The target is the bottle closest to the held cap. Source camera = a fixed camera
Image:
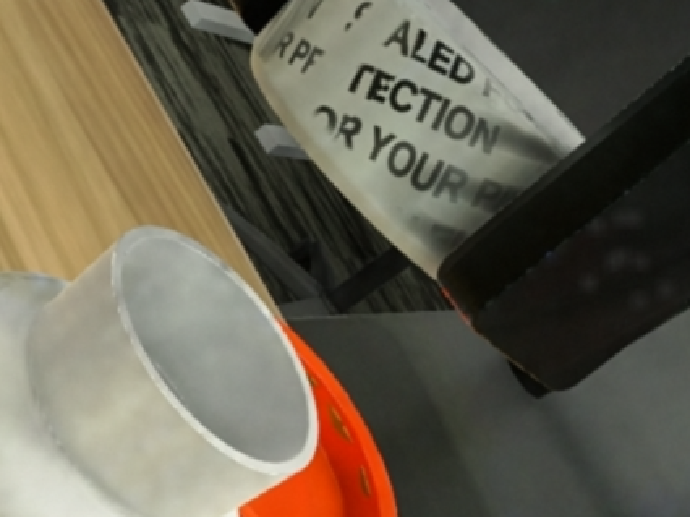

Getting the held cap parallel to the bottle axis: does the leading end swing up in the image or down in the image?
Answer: up
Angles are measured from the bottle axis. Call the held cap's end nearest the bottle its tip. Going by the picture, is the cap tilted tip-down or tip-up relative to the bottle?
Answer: tip-down
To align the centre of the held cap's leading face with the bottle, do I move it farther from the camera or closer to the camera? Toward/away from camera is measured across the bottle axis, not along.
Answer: closer
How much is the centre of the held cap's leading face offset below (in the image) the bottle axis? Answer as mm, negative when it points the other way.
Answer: -3.6
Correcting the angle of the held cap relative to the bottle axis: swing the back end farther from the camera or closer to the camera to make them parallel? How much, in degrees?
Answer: closer, 9°
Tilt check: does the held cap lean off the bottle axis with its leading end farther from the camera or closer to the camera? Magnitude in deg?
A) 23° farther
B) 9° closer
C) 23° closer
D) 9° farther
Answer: B
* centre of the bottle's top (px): (219, 345)
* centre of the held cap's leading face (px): (377, 183)
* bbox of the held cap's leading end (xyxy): [242, 52, 509, 322]
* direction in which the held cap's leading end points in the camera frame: [-0.67, 0.68, 0.31]
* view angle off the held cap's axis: 81°
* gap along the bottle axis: 22.6 mm
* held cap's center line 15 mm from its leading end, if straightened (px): (493, 94)
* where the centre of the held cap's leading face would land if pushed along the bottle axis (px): (220, 302)
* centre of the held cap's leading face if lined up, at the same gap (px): (382, 223)
